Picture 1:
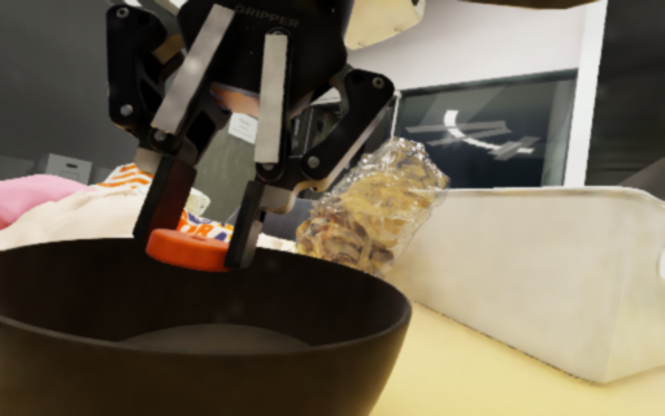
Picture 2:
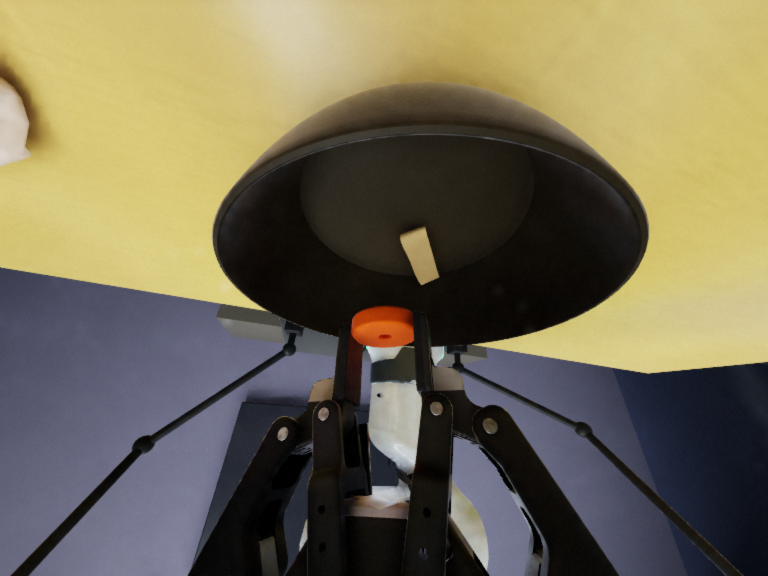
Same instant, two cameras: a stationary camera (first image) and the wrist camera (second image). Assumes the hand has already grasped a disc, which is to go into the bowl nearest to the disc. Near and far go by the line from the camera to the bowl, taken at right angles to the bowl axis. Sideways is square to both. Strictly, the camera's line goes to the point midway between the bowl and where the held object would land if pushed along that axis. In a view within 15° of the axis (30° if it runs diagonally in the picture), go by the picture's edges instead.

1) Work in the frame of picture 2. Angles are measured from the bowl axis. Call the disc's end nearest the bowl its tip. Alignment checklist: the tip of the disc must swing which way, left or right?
right

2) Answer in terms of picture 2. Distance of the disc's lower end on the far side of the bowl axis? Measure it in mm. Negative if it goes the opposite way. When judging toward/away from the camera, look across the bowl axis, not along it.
17.6

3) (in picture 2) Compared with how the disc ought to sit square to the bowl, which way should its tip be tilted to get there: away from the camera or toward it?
Toward it
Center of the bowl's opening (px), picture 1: [237, 266]
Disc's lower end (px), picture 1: [192, 260]
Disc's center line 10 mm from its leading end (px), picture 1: [199, 239]
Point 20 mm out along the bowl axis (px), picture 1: [244, 227]
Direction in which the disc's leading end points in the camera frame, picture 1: [-0.26, 0.96, -0.11]
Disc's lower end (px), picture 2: [384, 320]
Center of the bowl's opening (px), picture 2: [409, 304]
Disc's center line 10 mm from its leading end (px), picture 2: [385, 337]
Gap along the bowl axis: 2.5 mm
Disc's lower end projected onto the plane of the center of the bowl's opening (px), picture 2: [385, 315]
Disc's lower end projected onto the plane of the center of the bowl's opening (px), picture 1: [191, 266]
